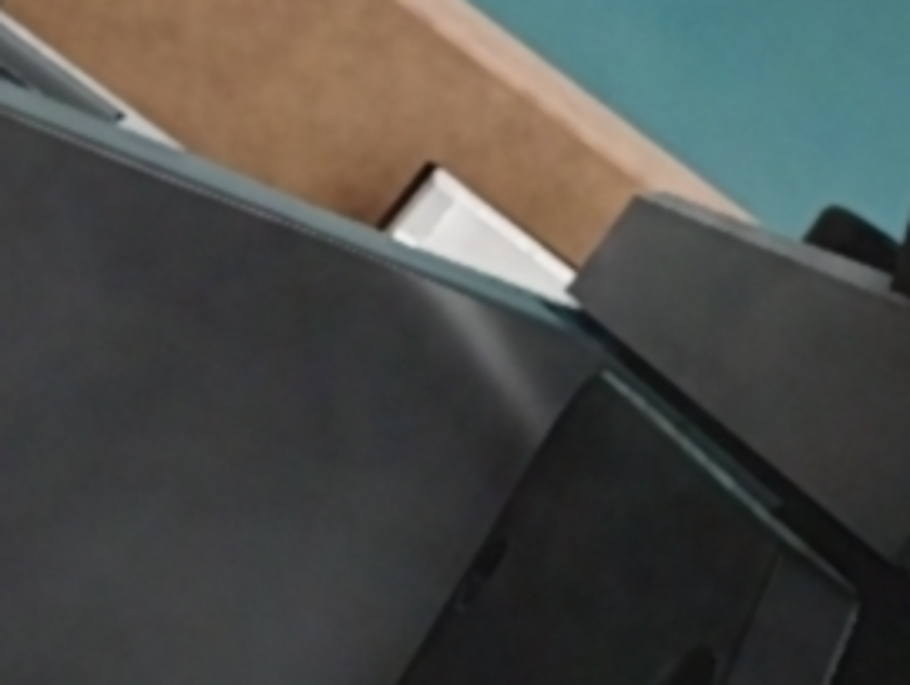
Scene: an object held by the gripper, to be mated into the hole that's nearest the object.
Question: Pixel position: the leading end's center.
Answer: (425, 356)
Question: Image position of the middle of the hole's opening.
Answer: (425, 364)
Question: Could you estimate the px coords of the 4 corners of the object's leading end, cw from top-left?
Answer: (432, 162), (616, 304), (420, 536), (240, 407)
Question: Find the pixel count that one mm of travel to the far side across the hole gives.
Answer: 10.5
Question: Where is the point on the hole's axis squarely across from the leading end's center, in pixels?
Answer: (420, 388)
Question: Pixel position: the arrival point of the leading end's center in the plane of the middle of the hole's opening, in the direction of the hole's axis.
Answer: (430, 333)
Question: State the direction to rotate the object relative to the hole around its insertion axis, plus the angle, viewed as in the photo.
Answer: counterclockwise, 2°
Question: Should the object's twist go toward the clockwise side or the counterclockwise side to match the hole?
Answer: counterclockwise
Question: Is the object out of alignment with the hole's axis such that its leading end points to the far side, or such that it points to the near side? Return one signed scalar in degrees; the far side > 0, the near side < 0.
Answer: 1
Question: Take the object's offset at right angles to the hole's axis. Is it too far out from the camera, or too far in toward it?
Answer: Too far in toward the camera, 3 mm.
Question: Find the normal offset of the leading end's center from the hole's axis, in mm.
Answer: 3 mm
